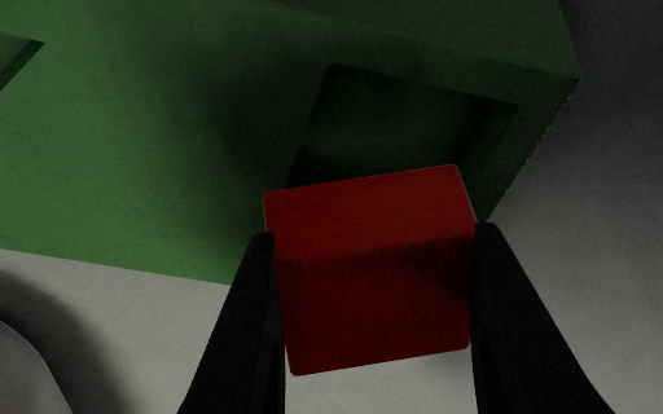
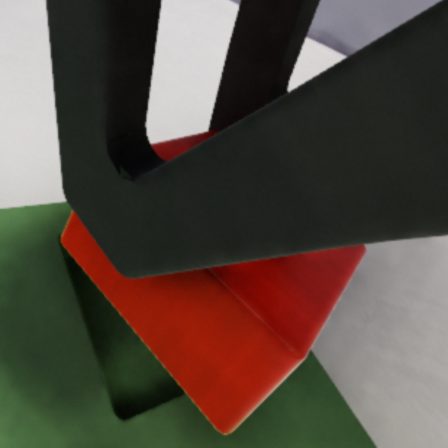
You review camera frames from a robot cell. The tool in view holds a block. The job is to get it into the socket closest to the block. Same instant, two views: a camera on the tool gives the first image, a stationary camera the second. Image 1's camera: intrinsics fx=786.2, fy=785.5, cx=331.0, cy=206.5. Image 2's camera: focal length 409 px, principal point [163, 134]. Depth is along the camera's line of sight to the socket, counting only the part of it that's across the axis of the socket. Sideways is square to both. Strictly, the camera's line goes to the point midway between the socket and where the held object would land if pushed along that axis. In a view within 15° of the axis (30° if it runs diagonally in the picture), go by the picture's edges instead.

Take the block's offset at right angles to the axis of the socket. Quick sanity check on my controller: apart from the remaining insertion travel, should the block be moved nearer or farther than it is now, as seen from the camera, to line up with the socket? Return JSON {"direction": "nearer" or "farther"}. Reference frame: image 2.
{"direction": "farther"}

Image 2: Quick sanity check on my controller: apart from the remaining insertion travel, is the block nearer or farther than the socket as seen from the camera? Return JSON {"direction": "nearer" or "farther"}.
{"direction": "nearer"}

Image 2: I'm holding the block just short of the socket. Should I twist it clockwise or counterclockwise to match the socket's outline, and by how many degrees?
Clockwise, 20 degrees.

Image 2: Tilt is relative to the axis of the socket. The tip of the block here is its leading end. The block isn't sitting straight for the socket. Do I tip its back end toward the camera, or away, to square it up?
Toward
